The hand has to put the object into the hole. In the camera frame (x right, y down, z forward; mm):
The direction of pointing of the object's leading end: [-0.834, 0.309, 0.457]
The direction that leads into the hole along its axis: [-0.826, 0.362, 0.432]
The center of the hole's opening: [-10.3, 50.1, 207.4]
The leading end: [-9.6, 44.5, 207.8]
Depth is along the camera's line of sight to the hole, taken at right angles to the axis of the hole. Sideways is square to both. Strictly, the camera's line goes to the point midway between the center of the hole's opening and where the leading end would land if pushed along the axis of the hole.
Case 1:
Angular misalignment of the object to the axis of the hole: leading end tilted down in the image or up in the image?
Up

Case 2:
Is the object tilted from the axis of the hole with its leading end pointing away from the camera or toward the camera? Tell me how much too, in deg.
Away, 1°

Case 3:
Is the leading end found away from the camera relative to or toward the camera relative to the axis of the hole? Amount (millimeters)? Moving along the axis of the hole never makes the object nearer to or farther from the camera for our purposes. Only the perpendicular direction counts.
Away, 0.5 mm

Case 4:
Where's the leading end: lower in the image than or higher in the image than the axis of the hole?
Higher
